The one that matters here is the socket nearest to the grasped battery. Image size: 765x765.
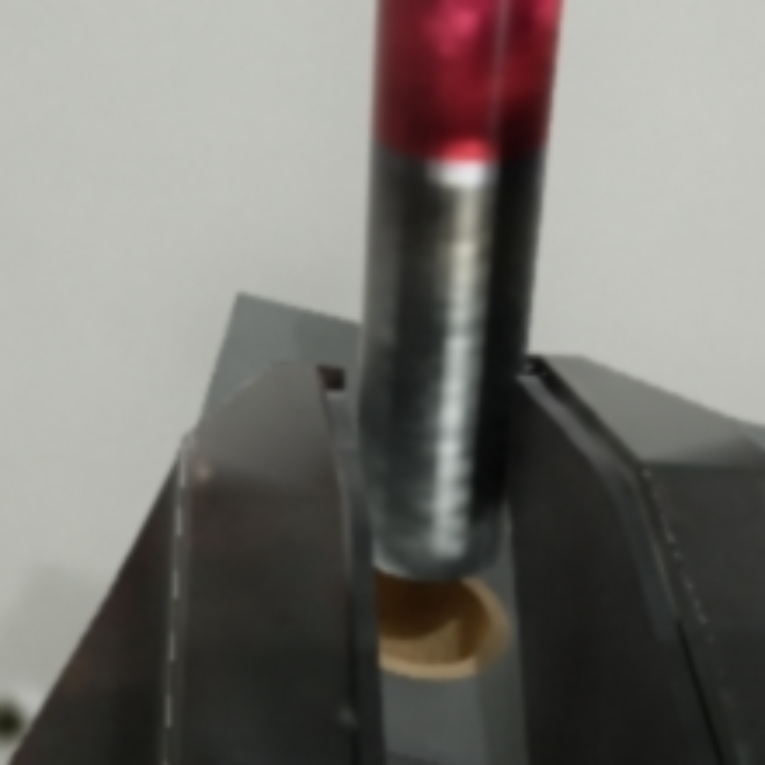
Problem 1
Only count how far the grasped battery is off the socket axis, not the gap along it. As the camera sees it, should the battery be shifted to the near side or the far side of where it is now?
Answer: the near side
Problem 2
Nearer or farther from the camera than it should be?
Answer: farther
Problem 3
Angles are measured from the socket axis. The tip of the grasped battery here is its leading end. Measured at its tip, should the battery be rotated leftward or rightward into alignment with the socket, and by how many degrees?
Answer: Leftward, 12°
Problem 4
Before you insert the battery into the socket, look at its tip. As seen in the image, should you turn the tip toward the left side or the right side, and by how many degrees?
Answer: The left side, 12 degrees
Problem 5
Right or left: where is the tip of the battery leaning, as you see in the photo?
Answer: right
